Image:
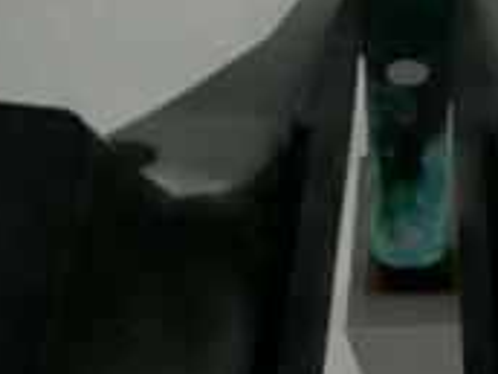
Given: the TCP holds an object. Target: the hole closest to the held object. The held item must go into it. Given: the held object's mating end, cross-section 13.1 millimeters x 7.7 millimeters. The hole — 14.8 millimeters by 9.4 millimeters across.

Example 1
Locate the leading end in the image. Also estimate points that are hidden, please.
(408, 251)
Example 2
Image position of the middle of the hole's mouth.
(414, 271)
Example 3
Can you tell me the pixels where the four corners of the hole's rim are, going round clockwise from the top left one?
(377, 252), (453, 249), (453, 291), (374, 293)
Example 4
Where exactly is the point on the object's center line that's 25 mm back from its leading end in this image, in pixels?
(408, 180)
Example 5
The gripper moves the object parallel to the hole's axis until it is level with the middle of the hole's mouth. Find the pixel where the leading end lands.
(412, 266)
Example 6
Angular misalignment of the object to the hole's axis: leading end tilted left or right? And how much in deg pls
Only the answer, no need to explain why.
6° left
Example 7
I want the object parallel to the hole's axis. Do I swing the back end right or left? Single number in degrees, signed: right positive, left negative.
-6
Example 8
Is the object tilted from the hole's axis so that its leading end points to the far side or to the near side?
far side
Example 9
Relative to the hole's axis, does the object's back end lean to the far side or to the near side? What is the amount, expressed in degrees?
5° to the near side
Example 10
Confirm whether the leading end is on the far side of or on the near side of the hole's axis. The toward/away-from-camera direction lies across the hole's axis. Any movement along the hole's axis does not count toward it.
far side
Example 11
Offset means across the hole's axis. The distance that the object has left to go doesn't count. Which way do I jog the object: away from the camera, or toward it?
toward
